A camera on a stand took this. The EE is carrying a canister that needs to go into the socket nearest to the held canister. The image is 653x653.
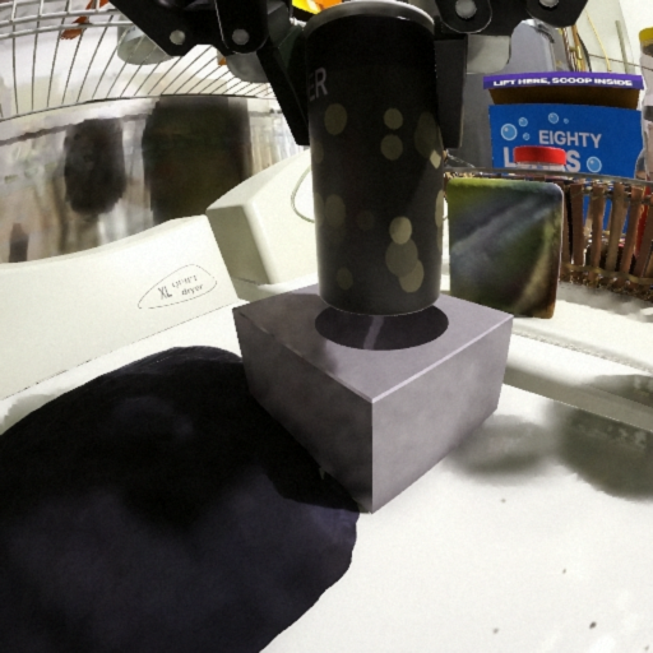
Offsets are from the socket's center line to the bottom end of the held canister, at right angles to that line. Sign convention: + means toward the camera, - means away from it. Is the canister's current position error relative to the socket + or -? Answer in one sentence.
The error is -.

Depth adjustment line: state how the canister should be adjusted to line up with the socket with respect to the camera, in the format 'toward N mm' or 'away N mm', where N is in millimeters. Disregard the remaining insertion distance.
toward 2.2 mm

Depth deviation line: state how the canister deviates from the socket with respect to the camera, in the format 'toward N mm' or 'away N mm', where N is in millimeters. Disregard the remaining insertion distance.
away 2.2 mm
